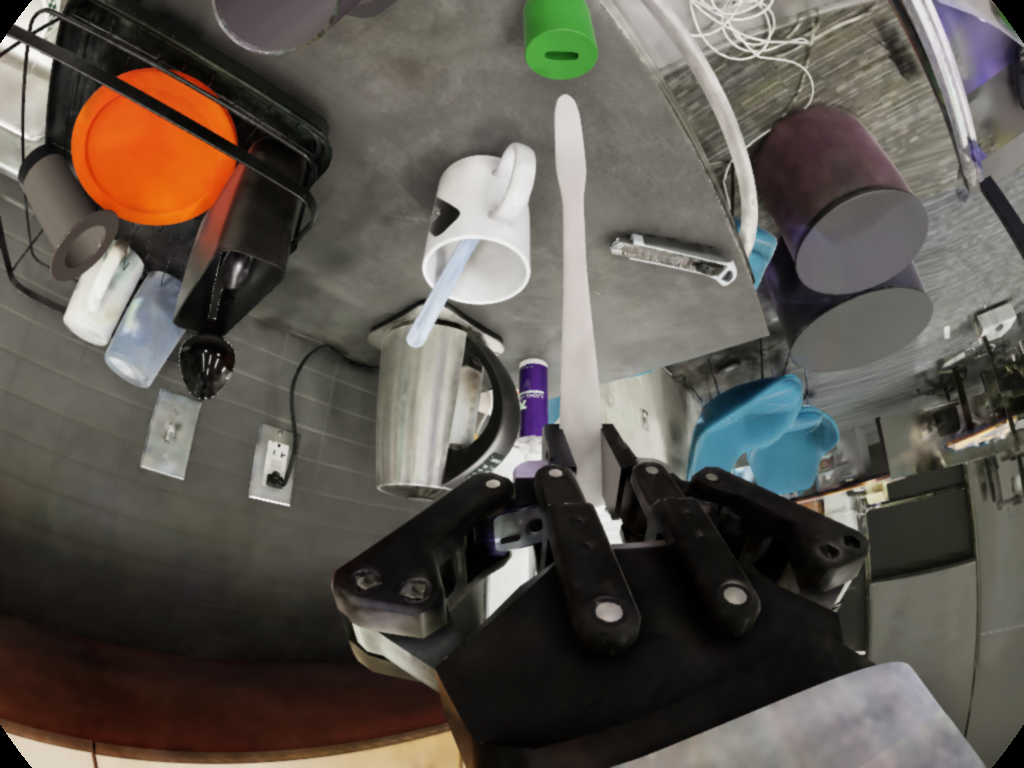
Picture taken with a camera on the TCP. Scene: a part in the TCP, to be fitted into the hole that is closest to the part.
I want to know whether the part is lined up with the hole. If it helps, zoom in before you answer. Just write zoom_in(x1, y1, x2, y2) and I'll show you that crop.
zoom_in(500, 40, 640, 180)
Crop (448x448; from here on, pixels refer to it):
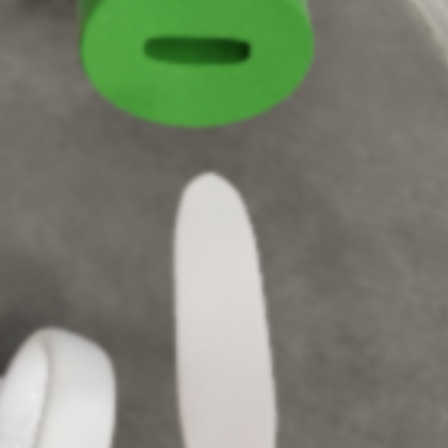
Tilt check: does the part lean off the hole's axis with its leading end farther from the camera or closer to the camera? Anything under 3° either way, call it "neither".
farther
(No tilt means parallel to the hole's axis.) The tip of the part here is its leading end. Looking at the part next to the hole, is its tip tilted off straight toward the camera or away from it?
Its tip is tilted off away from the camera.
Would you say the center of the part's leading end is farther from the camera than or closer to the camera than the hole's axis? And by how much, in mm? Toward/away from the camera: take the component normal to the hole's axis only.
farther, 4.3 mm
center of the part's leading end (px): (209,177)
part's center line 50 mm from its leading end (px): (225,360)
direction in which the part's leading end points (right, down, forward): [0.02, -0.97, 0.24]
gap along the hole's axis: 32.4 mm
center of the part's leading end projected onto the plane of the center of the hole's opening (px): (198,66)
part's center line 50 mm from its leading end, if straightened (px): (228,389)
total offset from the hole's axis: 4.3 mm
